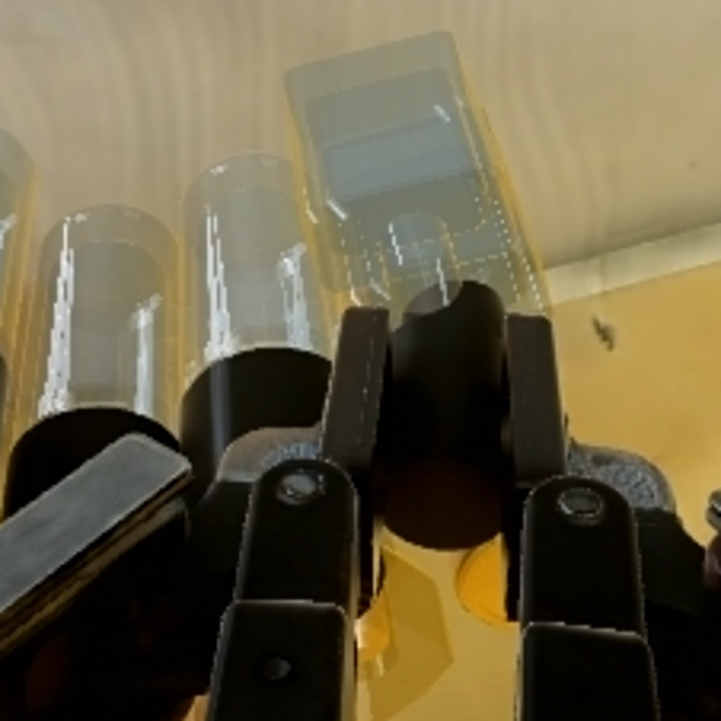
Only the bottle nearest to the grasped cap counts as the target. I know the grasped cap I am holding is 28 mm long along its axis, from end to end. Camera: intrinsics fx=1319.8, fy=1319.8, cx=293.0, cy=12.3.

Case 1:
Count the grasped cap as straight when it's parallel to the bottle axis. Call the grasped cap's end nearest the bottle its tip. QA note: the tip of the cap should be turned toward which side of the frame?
Left
